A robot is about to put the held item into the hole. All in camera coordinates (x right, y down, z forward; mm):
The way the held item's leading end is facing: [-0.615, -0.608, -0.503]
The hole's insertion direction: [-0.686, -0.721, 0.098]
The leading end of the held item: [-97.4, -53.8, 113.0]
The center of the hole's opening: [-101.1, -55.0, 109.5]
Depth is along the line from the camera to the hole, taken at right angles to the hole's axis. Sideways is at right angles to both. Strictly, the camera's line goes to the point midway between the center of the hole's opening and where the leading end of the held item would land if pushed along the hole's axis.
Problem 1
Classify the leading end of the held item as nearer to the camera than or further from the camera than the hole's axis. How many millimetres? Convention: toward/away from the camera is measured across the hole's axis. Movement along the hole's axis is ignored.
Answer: 3.0 mm further
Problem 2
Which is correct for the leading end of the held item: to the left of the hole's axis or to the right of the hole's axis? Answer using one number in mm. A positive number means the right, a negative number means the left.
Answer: 3.0
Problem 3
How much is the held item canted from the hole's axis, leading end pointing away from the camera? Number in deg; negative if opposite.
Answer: -34
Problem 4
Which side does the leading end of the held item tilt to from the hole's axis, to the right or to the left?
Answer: left
